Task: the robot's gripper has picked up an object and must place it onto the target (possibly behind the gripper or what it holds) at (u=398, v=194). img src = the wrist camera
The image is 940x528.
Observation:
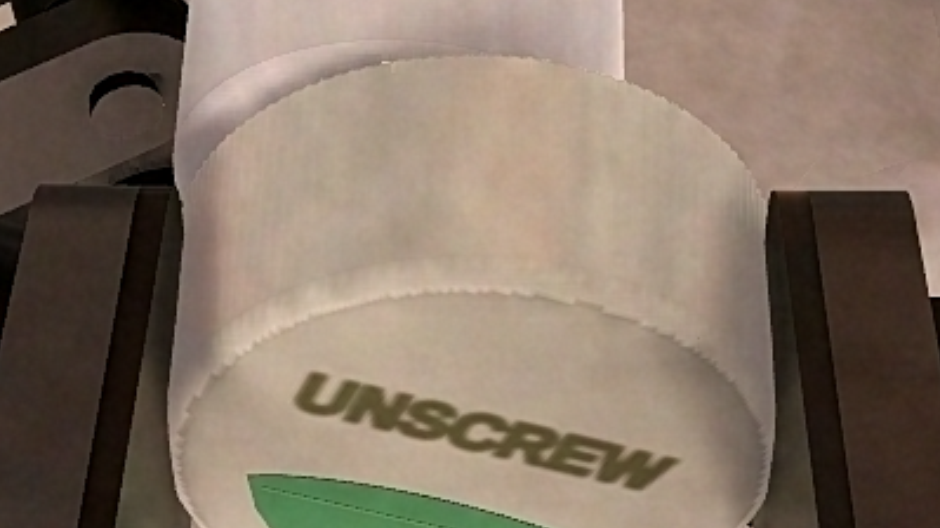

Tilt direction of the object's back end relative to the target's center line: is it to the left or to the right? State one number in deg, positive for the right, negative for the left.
1
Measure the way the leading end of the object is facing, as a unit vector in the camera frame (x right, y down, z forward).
[-0.01, -0.72, 0.69]
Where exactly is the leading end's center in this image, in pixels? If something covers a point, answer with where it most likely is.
(475,251)
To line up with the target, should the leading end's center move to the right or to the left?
left
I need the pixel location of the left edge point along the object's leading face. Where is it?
(177,242)
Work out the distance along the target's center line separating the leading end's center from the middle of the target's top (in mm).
3 mm
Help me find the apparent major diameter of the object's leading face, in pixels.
595 px
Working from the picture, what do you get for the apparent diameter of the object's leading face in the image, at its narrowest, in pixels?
370 px
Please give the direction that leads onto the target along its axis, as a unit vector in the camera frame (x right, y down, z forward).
[0.01, -0.78, 0.62]
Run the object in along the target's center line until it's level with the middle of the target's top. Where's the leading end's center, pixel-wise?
(477,197)
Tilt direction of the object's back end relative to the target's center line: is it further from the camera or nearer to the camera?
nearer
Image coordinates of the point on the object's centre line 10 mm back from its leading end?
(473,405)
